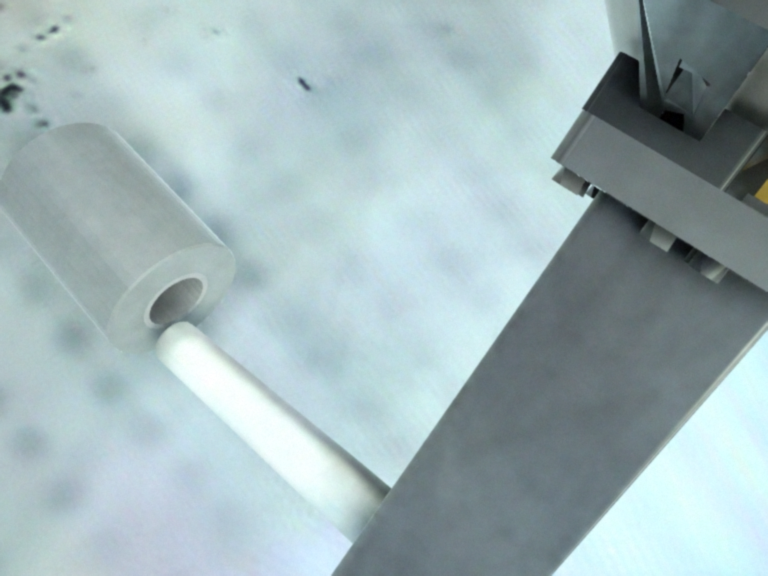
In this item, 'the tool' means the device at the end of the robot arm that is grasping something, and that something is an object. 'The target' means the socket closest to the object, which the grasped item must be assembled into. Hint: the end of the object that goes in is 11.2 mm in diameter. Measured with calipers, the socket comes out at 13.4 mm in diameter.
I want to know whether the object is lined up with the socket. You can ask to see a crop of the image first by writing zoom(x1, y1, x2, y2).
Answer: zoom(10, 190, 290, 470)
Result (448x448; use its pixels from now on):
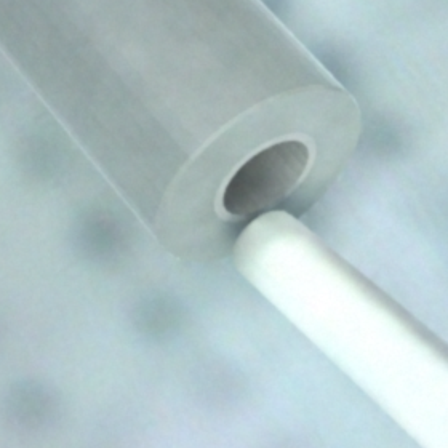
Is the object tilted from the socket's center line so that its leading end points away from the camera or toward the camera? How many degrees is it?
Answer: 0°
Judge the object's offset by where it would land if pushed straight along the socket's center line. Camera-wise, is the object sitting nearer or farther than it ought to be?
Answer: farther
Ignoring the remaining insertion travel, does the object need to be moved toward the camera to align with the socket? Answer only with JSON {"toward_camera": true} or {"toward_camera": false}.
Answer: {"toward_camera": true}
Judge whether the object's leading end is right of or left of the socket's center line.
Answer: left
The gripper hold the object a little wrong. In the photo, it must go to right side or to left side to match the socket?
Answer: Right side
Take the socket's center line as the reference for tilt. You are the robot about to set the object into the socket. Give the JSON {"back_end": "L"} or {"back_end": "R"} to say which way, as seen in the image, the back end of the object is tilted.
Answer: {"back_end": "R"}
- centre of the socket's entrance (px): (266, 178)
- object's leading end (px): (256, 235)
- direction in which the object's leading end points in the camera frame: [-0.77, -0.58, 0.27]
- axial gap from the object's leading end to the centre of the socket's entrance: 4.1 mm
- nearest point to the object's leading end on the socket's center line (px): (285, 198)
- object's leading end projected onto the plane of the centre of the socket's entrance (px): (238, 214)
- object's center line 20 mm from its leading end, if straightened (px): (347, 340)
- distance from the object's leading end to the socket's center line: 6.8 mm
